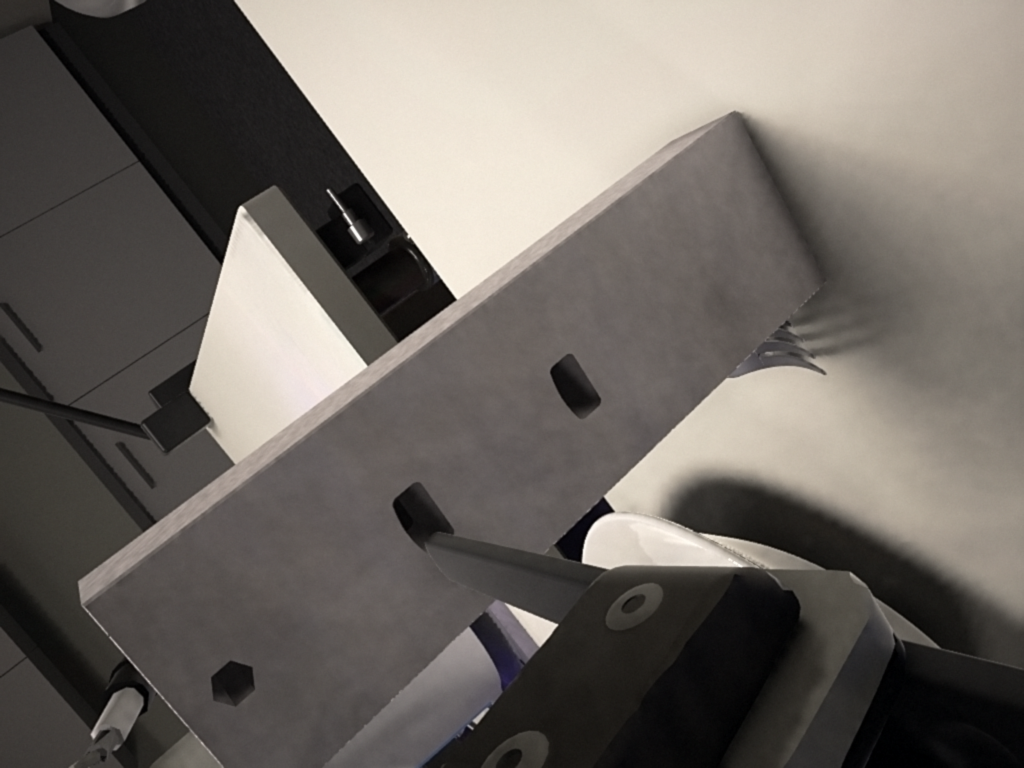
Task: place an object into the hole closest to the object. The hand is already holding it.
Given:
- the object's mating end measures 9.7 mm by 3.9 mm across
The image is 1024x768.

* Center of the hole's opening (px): (422, 519)
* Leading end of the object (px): (440, 555)
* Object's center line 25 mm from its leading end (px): (504, 577)
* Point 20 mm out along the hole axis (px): (464, 529)
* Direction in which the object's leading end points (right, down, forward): [-0.45, 0.05, 0.89]
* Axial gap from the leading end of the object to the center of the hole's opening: 24 mm
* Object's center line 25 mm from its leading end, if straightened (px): (508, 576)
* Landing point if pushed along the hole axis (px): (391, 540)
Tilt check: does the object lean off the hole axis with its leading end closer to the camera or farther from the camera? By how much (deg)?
1° farther
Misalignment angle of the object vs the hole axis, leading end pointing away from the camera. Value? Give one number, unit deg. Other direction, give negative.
1
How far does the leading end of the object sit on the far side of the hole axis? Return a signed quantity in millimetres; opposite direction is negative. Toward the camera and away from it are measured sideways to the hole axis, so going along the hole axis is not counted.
-5
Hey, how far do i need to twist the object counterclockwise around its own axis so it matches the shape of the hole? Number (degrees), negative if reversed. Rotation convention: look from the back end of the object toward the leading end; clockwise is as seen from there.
1
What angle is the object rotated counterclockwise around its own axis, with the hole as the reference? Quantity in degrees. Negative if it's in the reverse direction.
-1
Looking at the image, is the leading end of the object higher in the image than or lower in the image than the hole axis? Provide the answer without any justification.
Lower
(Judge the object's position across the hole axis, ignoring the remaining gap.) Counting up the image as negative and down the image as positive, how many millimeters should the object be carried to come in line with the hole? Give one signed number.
-5 mm
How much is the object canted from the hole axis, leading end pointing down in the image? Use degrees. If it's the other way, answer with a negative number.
0
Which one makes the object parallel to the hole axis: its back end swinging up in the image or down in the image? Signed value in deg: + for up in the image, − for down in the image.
0
